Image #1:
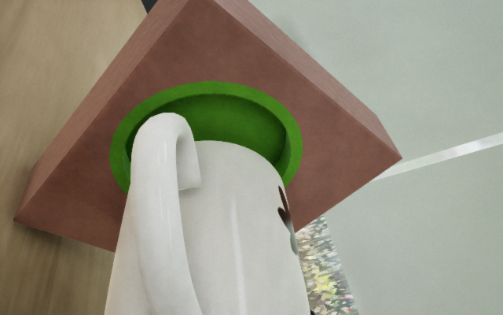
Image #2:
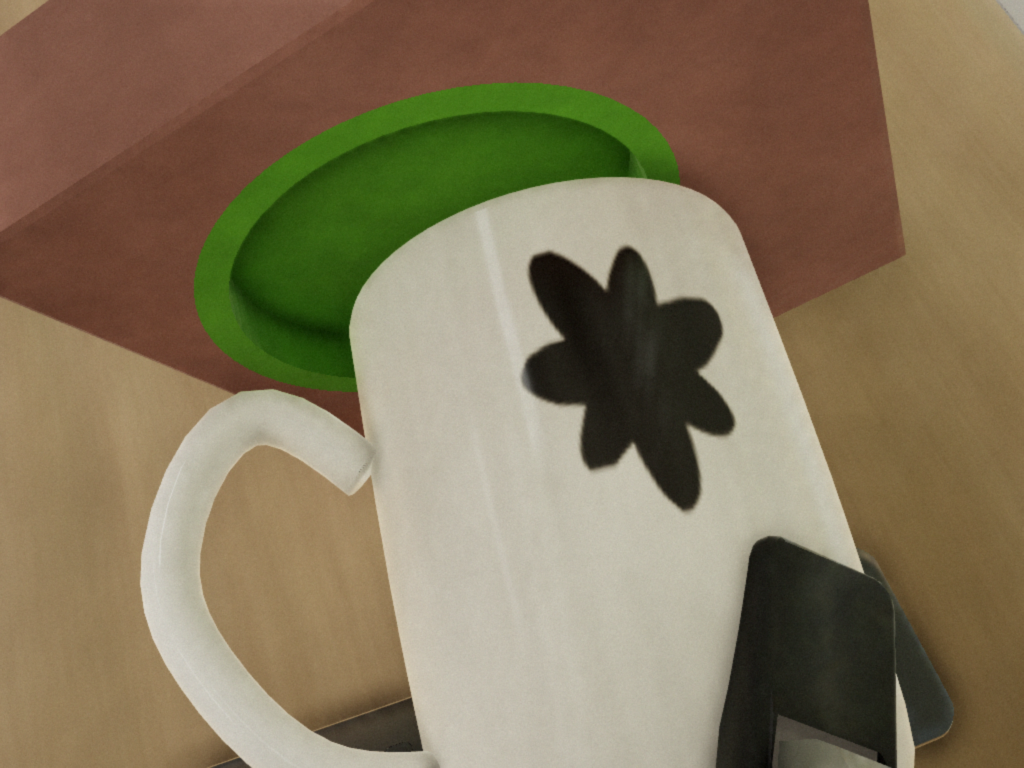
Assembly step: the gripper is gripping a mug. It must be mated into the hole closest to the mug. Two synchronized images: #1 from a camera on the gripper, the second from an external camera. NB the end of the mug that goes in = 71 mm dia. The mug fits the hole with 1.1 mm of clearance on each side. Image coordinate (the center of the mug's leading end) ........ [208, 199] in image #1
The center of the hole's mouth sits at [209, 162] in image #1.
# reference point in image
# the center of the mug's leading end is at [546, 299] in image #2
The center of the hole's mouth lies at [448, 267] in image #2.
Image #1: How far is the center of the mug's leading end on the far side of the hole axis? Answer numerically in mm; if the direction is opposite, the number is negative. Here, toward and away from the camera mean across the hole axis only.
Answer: 18.1
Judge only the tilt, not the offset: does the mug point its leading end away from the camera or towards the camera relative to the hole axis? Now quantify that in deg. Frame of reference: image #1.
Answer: away, 4°
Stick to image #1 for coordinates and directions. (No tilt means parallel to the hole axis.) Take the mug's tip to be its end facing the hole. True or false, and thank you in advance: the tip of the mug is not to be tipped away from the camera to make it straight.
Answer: True
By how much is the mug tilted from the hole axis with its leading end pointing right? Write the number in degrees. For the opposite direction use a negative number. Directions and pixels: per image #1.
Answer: 3
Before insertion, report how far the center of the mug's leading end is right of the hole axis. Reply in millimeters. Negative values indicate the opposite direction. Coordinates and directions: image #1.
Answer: -2.3
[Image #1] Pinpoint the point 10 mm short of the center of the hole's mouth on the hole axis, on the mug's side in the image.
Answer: [211, 179]
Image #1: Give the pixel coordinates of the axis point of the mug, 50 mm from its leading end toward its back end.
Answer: [209, 299]
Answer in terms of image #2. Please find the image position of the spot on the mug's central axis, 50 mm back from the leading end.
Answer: [617, 568]
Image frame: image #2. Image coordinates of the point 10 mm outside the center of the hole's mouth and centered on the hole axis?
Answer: [464, 316]
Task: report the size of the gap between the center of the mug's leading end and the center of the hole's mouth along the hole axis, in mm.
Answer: 5.8 mm
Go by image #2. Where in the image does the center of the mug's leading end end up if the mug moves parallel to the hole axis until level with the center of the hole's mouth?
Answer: [536, 273]
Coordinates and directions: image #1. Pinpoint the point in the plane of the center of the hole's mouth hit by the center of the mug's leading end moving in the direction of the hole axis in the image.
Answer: [207, 190]
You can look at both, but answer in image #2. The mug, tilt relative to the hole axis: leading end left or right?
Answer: right
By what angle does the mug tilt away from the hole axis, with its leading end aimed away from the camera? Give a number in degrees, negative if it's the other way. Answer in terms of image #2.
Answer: -1
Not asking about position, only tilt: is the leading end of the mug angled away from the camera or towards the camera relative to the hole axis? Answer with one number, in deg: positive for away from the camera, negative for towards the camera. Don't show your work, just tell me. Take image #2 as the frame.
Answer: -1
